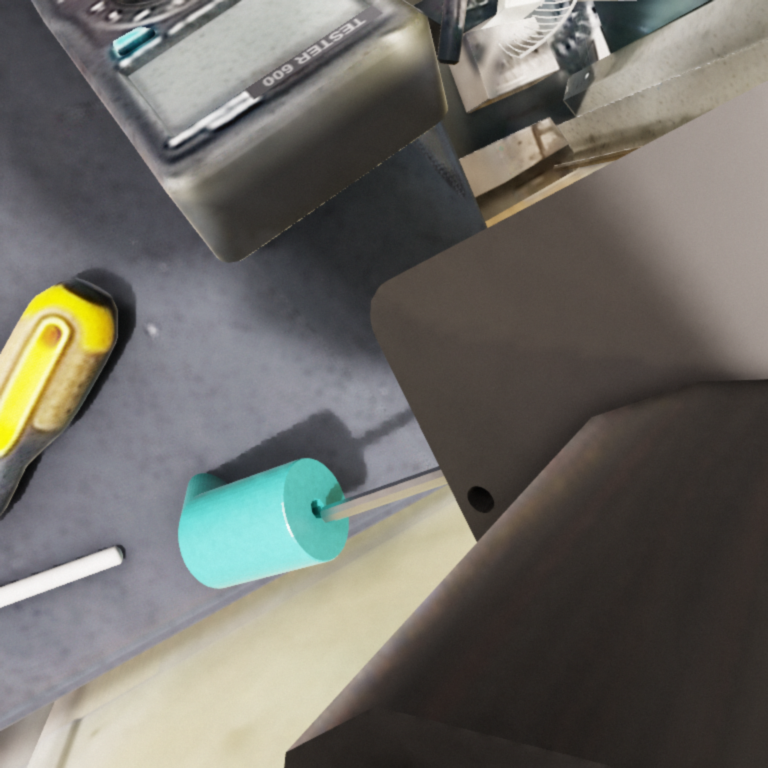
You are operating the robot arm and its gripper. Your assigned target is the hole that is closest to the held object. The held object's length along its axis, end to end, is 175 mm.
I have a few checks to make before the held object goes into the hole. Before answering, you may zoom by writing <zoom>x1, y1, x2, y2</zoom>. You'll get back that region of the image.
<zoom>290, 470, 400, 580</zoom>
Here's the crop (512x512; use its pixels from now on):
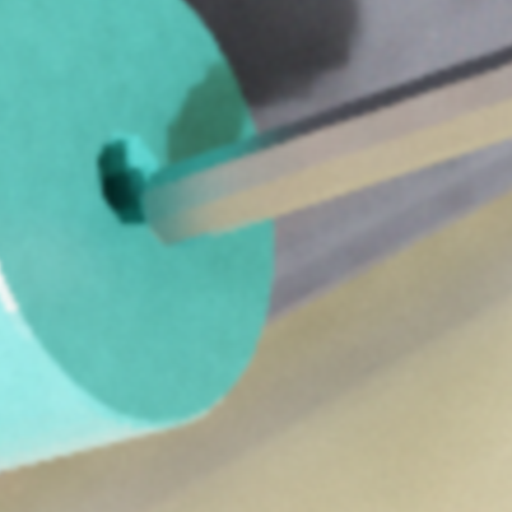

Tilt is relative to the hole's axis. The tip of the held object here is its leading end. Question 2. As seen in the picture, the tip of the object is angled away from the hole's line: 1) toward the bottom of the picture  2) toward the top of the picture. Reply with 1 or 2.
1

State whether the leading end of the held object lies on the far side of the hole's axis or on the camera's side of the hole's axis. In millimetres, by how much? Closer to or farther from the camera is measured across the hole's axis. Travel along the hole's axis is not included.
1.6 mm to the camera's side

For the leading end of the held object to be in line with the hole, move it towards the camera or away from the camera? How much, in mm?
1.6 mm away
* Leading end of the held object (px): (157, 213)
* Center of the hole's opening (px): (129, 178)
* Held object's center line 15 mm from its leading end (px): (352, 144)
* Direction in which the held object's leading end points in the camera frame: [-0.83, 0.36, 0.42]
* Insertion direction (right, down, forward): [-0.83, 0.32, 0.46]
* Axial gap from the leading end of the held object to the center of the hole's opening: 2.5 mm
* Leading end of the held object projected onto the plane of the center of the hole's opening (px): (126, 222)
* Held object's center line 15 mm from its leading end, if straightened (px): (350, 156)
